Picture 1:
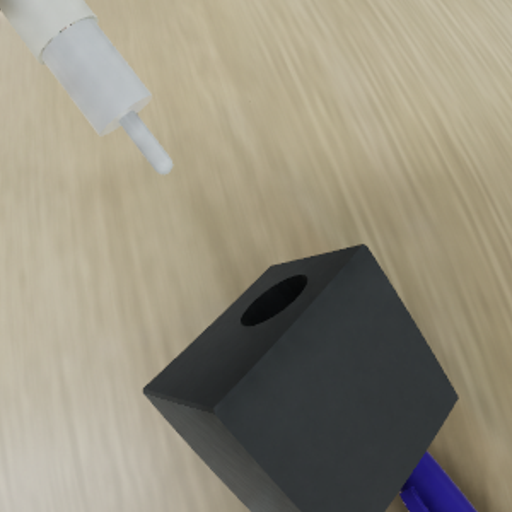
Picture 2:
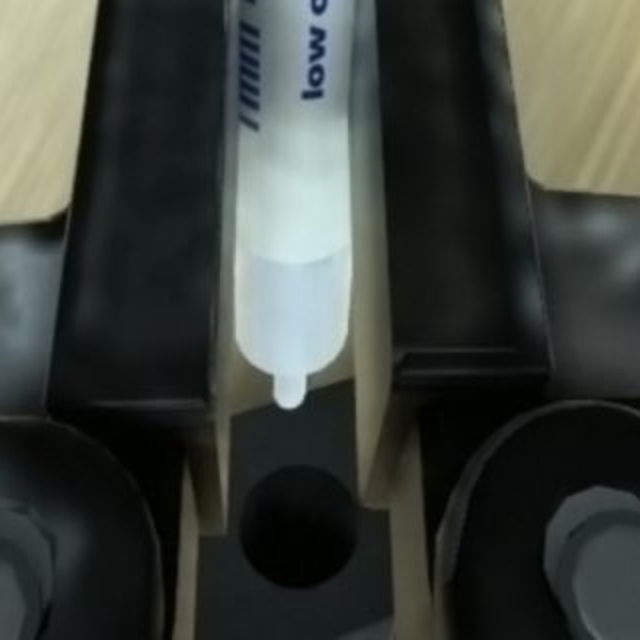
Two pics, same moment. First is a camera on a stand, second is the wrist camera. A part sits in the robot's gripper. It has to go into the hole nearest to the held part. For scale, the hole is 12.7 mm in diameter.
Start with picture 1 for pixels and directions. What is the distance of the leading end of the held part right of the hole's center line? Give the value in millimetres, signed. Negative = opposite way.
-1.4
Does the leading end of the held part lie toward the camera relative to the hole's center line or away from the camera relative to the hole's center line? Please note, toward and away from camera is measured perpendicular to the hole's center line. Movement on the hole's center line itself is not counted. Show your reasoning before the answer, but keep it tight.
Picture 1: leading end at (169, 172), hole at (273, 300)
Picture 2: leading end at (289, 401), hole at (299, 523)
Let g be the gap along the axis, d the offset away from picture 1's camera, and s the offset to the right in picture 1
s ≈ -1.4 mm
In picture 1 it looks 23.4 mm out along the axis: 0.95 g + 0.31 d = 23.4
In picture 2 it looks 9.6 mm out along the axis: 0.47 g + 0.88 d - 0.1 s = 9.6
Solving: g = 25.6 mm, d = -2.9 mm
=> Toward
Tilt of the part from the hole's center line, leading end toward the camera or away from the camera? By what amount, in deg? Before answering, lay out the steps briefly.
If it were straight, the part would be seen about 90° from end-on
It's seen about 91° from end-on
Its rear end leans 91 - 90 = 1° away from the camera, so its leading end points toward the camera
=> Toward, 1°
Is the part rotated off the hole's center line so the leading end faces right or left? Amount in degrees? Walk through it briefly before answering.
Leading end at (169, 172)
20 mm back along its center line: (87, 65)
If it were straight, that would be at (88, 63)
The difference has a component of 2.0 px left
At about 6.83 px/mm, that's 2.0 / 6.83 = 0.3 mm
Its rear end leans asin(0.3 / 20) = 1° that way, so its leading end points right
=> Right, 1°
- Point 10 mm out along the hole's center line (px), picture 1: (237, 249)
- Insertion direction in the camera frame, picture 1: [0.59, 0.80, 0.12]
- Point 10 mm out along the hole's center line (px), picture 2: (302, 470)
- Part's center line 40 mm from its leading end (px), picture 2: (299, 63)
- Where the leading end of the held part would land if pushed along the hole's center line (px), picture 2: (281, 548)
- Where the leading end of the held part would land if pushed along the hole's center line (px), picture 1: (270, 309)
